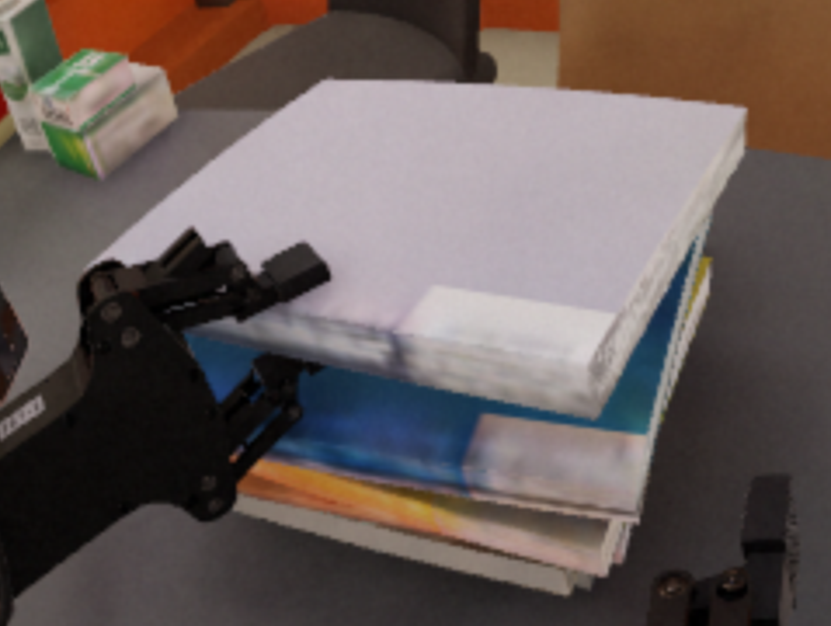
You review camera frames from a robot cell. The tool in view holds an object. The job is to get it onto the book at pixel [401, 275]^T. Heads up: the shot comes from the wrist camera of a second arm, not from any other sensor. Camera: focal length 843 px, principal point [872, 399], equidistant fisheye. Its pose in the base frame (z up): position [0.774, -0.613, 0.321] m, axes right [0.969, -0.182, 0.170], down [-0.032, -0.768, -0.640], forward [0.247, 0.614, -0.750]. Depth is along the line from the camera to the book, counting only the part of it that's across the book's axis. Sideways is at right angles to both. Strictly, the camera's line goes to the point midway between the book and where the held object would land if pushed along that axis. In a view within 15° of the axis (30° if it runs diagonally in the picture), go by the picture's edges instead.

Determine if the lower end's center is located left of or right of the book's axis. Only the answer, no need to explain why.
Right
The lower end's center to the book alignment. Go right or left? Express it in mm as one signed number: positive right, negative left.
-11.7
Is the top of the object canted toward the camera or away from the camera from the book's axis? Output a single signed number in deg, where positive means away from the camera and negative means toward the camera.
7
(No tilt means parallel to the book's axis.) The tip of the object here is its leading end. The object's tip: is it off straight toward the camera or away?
Toward, by 7°.
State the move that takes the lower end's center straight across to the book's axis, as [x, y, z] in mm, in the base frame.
[-7.8, -12.2, 0.0]
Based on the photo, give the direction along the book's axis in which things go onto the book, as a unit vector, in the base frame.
[0.00, 0.00, -1.00]
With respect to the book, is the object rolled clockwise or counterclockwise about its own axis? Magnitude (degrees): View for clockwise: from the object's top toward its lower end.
7° clockwise
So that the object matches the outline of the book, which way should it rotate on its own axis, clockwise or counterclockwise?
Counterclockwise
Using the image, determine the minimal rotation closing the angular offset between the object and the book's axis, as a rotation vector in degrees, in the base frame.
[7, 2, 0]
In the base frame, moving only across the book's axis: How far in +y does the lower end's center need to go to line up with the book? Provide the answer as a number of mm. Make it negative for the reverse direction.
-12.2
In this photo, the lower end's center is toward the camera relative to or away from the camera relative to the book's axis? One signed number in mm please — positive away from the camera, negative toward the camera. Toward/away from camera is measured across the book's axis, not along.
8.5
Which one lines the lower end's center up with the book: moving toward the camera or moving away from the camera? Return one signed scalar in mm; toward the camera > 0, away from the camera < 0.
8.5
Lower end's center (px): [416, 220]
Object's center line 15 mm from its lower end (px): [410, 187]
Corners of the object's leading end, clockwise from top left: [101, 316], [332, 116], [745, 152], [596, 422]
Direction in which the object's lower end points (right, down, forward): [-0.11, 0.73, 0.68]
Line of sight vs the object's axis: 61°
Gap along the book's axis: 17.5 mm
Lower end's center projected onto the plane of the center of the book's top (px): [424, 254]
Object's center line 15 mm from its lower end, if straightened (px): [410, 190]
